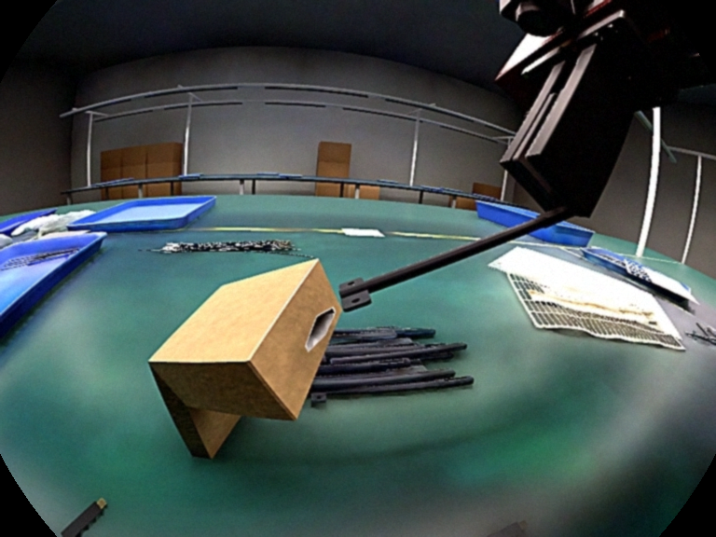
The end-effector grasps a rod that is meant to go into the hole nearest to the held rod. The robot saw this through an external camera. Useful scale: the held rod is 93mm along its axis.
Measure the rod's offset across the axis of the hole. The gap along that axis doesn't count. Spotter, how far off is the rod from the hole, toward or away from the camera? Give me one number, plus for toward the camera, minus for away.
+3.2 mm

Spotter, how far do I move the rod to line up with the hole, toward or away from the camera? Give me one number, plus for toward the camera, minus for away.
-3.2 mm

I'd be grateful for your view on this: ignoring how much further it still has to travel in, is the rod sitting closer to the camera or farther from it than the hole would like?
closer

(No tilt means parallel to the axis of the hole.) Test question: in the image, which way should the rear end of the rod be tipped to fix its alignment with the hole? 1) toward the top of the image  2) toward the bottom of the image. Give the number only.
2

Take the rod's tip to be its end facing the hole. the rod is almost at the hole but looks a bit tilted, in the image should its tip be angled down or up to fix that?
its tip should be angled up.

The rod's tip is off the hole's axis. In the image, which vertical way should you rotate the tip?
Up

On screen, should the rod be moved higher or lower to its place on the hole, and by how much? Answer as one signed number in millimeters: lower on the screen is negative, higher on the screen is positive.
-7.1 mm

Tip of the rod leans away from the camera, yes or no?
No

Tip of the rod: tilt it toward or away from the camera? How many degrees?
Away, 19°
